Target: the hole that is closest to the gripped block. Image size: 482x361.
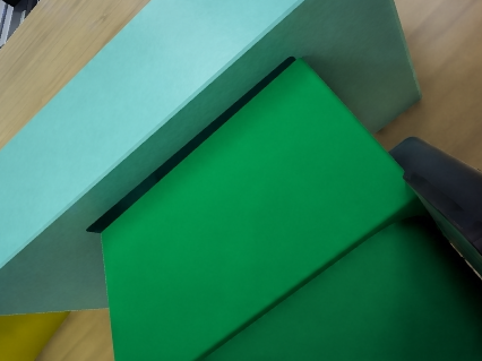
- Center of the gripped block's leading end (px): (234, 174)
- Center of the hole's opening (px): (222, 169)
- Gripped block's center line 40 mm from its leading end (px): (306, 329)
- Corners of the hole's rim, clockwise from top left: (83, 231), (291, 54), (342, 116), (178, 243)
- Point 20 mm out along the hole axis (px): (253, 235)
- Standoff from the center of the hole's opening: 3.2 mm
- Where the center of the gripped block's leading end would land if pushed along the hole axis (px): (229, 165)

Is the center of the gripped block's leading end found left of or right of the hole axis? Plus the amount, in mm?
Right, 2.1 mm

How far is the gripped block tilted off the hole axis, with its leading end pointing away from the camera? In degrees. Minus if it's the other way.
7

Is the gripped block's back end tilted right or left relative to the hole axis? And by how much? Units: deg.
Left, 1°
